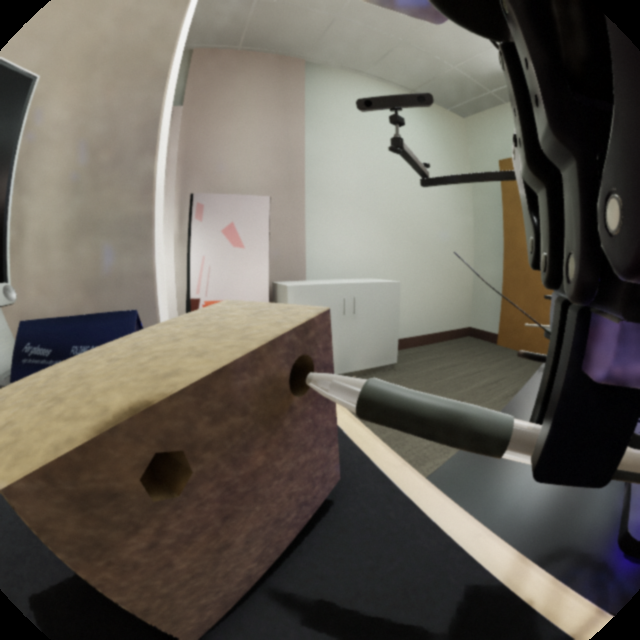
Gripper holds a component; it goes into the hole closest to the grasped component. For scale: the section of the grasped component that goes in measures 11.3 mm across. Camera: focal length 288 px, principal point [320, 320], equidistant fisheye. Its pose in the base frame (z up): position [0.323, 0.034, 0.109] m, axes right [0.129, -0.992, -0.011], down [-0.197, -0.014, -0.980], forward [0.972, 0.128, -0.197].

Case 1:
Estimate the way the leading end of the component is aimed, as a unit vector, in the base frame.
[0.40, 0.91, 0.12]
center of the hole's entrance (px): [302, 375]

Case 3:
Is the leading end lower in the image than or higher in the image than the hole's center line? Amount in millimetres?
0 mm

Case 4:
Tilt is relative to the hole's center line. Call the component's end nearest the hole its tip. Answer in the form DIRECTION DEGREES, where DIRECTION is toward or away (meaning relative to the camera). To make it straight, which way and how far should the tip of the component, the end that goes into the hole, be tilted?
away 3

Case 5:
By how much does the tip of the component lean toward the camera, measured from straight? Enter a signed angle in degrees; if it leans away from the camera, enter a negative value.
3°
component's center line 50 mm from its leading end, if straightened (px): [494, 412]
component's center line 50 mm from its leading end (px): [487, 433]
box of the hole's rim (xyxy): [289, 354, 314, 397]

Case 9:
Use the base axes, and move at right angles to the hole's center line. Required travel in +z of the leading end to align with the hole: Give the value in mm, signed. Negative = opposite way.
0

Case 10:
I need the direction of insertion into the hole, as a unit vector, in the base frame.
[0.40, 0.92, 0.00]

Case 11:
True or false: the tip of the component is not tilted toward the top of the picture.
False

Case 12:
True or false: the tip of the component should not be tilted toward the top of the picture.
True
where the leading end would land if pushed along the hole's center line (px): [302, 376]
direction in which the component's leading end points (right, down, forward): [-0.85, -0.20, 0.48]
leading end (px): [309, 378]
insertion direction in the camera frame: [-0.86, -0.09, 0.51]
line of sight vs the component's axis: 63°
